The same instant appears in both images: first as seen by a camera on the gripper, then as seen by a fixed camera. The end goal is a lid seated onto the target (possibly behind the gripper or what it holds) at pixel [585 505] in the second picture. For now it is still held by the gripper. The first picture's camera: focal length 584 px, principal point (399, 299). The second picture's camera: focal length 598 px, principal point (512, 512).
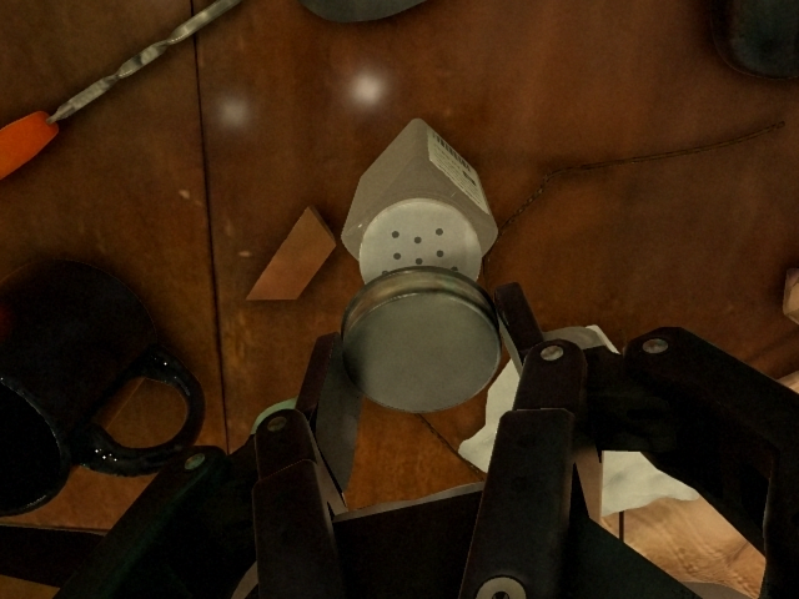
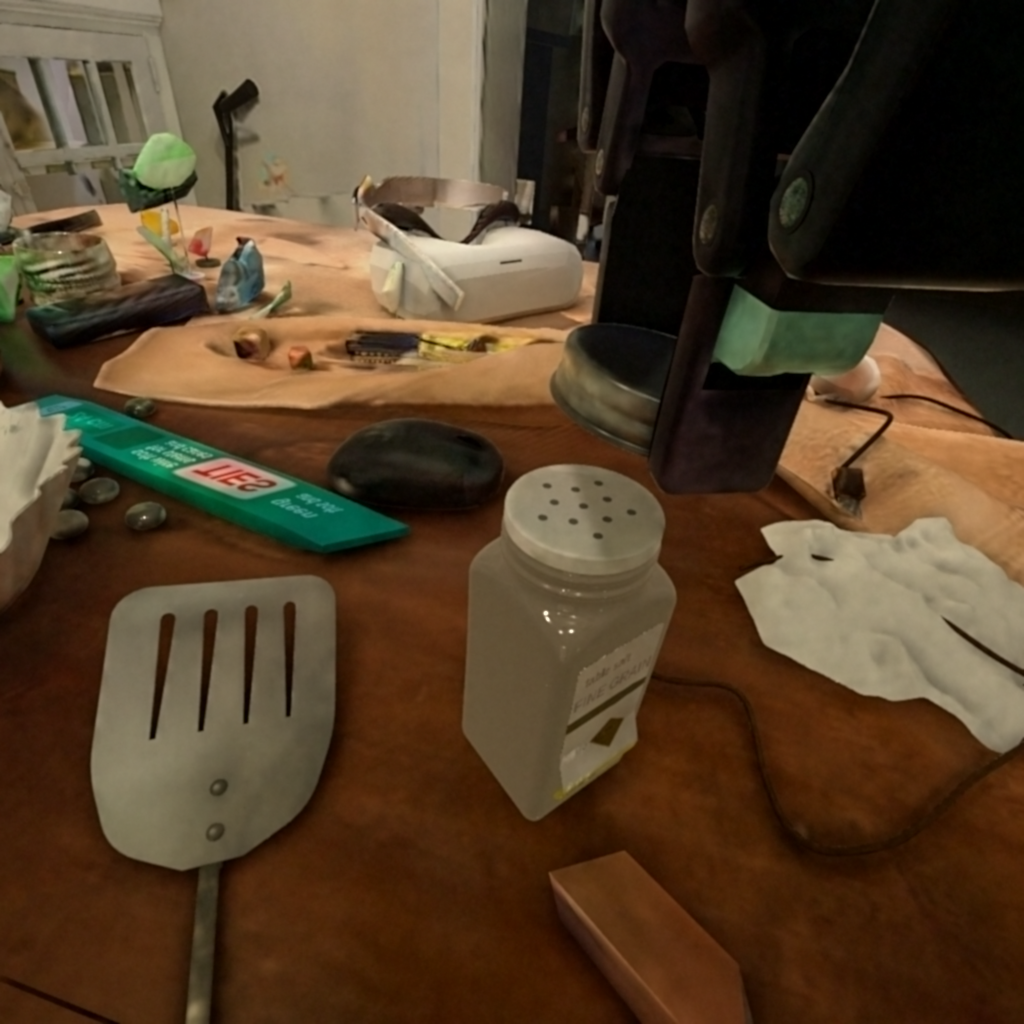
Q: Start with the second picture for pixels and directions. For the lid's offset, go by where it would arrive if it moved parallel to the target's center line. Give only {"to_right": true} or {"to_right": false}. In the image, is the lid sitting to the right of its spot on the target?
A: {"to_right": true}
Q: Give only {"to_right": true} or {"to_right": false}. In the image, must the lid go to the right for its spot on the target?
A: {"to_right": false}
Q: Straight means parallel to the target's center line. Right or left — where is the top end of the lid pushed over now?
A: It is pushed over to the right.
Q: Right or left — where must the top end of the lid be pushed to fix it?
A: It must be pushed to the left.
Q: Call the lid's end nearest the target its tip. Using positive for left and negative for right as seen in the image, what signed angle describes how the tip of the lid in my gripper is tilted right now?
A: 9°
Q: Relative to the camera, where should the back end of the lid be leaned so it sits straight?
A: Toward the camera
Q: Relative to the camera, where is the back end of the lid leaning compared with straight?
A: Away from the camera
